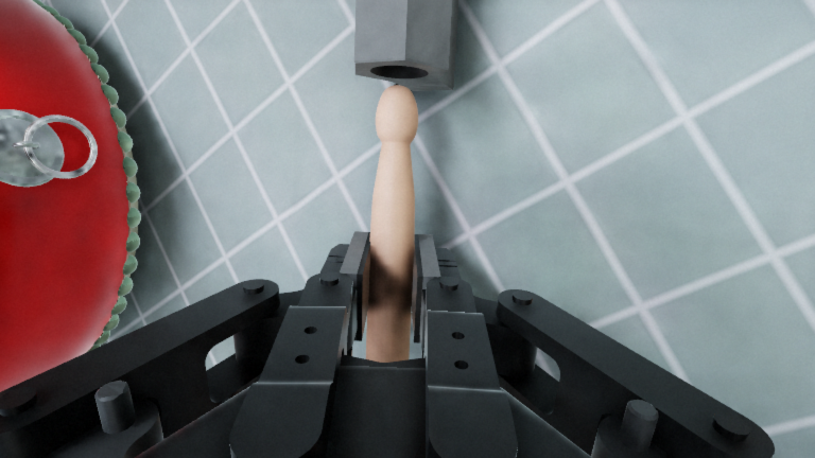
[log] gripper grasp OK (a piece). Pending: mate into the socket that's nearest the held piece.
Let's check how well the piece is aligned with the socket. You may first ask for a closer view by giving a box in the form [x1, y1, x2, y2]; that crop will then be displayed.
[260, 0, 510, 250]
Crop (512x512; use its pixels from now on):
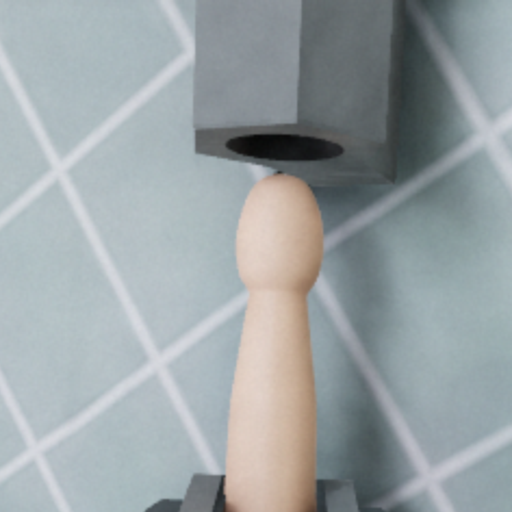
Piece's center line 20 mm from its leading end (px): (277, 305)
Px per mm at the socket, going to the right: 6.5
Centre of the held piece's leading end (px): (282, 175)

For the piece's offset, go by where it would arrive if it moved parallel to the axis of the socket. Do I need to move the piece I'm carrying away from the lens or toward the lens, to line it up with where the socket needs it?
I need to move it toward the lens.

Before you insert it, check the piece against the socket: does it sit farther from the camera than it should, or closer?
Farther
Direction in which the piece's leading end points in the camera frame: [0.04, -0.99, -0.14]
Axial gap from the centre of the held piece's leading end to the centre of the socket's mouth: 3.5 mm
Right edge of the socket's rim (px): (344, 151)
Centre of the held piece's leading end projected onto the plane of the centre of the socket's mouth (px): (283, 152)
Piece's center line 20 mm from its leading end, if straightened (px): (277, 305)
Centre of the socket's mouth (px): (284, 148)
